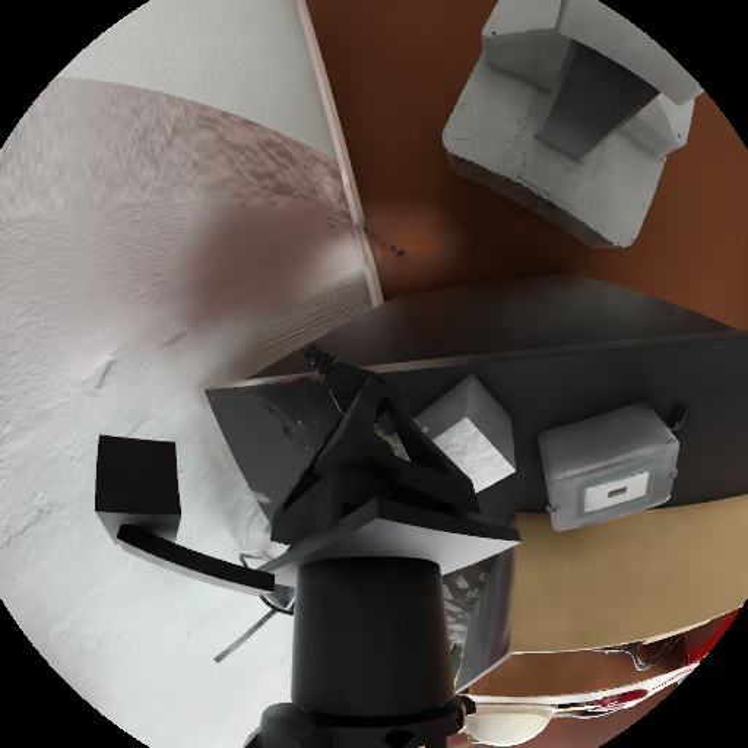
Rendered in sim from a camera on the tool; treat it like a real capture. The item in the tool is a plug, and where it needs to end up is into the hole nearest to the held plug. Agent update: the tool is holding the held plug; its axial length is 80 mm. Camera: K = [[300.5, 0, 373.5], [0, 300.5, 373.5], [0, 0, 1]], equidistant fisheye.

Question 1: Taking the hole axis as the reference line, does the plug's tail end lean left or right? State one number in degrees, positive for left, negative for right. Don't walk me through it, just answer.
+4
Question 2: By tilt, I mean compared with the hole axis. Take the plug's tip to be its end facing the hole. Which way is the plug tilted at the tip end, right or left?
Right
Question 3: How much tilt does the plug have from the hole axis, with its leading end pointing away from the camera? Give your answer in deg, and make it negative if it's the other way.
+1
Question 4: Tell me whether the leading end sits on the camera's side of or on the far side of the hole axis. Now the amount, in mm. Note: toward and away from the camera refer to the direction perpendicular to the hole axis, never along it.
Can't tell exactly from this view: somewhere between 9.0 mm to the camera's side and 5.0 mm to the far side. I'd look again from closer, or from another side.
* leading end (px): (407, 436)
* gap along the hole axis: 3.8 mm
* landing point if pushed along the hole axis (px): (411, 440)
